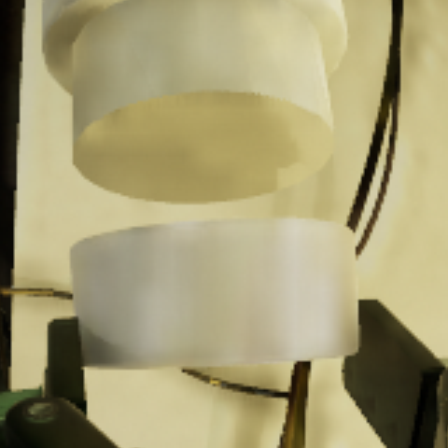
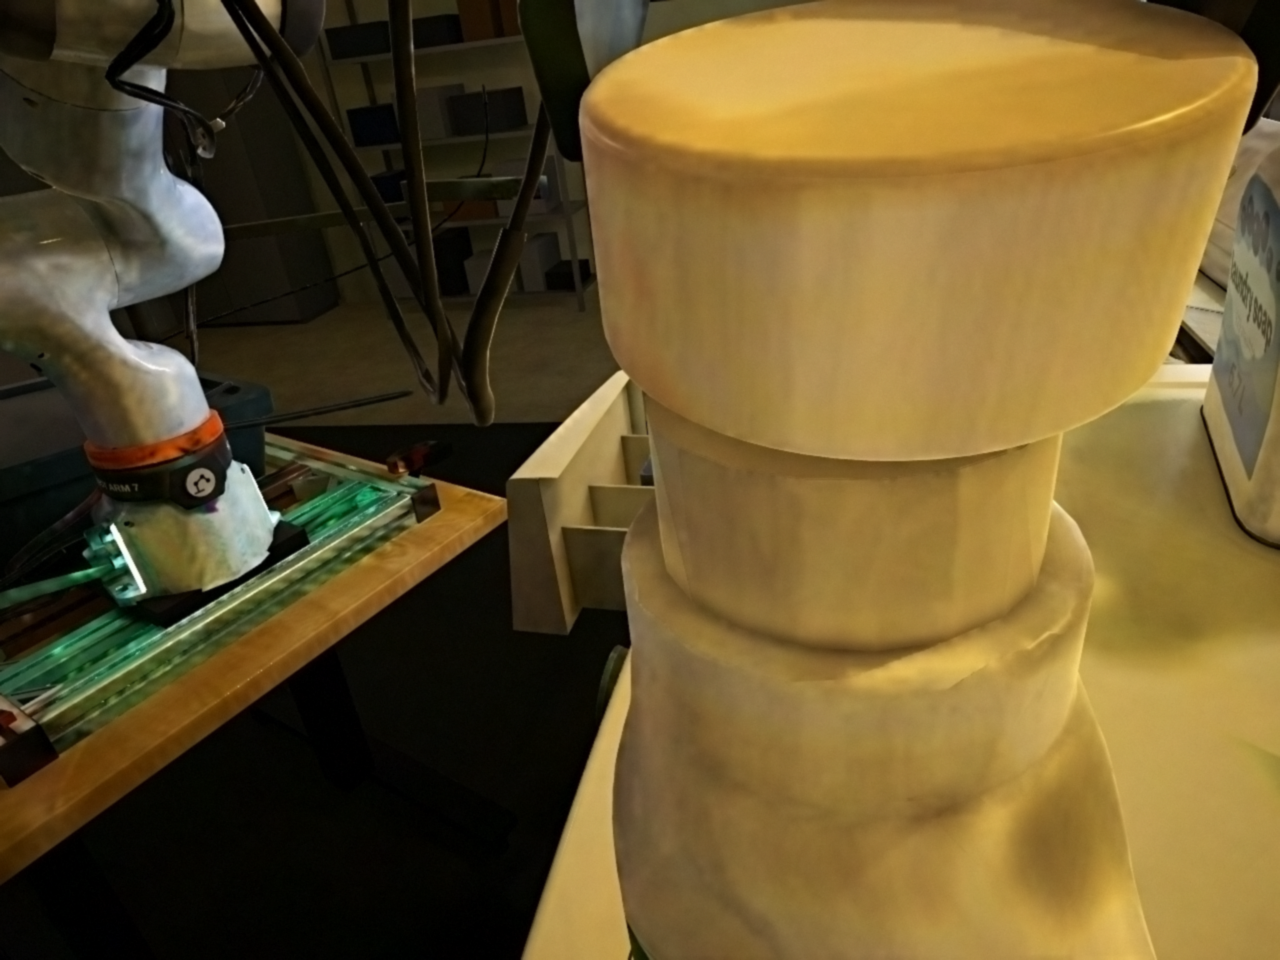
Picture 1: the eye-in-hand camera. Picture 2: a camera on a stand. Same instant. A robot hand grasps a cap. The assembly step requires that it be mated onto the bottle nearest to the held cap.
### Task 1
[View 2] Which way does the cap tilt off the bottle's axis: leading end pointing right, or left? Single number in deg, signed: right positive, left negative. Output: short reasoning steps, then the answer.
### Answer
Leading end at (865,302)
20 mm back along its center line: (879,124)
If it were straight, that would be at (870,117)
The difference has a component of 9.2 px right
At about 10.12 px/mm, that's 9.2 / 10.12 = 0.9 mm
Its rear end leans asin(0.9 / 20) = 3° that way, so its leading end points left
Answer: -3

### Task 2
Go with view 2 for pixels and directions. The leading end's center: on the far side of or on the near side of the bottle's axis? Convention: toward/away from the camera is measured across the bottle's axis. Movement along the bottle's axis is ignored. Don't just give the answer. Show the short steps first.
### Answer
View 2: leading end at (865,302), bottle at (844,382)
View 1: leading end at (211,238), bottle at (204,156)
Let g be the gap along the axis, d the offset away from view 2's camera, and s the offset to the right in view 2
s ≈ 2.4 mm
In view 2 it looks 9.2 mm out along the axis: 0.92 g + 0.38 d = 9.2
In view 1 it looks 17.8 mm out along the axis: 0.91 g - 0.41 d + 0.08 s = 17.8
Solving: g = 14.5 mm, d = -10.8 mm
Answer: near side

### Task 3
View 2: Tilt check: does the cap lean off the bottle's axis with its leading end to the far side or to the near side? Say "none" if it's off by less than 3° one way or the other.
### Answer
far side

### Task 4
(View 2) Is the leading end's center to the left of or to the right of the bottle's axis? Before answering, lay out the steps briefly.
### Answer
Leading end at (865,302), bottle at (844,382)
Gap along the axis ≈ 14.5 mm
Pushed straight on, it lands at (863,415)
Its miss has a component of 19.1 px right
Scale that way ≈ 7.84 px/mm
Offset = 19.1 / 7.84 = 2.4 mm
Answer: right

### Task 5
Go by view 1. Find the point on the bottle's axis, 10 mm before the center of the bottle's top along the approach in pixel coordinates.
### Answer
(207,200)

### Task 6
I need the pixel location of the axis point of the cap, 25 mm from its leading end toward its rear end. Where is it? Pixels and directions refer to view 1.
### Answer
(218,354)

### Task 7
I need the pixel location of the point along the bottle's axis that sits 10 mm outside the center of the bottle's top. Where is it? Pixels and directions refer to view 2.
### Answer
(845,312)

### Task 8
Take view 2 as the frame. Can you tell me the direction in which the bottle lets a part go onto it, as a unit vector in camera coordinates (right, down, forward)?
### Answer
[0.11, 0.87, 0.47]

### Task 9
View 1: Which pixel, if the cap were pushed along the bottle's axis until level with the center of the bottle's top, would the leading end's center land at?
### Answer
(207,176)

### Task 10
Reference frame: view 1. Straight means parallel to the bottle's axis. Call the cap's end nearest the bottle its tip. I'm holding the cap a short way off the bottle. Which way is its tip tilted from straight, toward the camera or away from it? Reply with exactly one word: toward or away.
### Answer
toward

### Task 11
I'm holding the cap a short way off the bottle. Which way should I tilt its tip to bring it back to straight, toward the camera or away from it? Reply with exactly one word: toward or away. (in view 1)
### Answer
away
